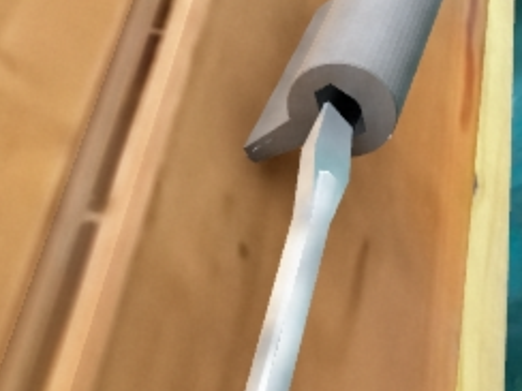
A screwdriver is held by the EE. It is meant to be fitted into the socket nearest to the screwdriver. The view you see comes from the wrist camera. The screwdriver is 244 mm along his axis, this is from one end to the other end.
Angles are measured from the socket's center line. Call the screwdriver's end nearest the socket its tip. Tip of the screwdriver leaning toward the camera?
Yes

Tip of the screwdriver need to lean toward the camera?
No

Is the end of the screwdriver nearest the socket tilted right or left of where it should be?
left
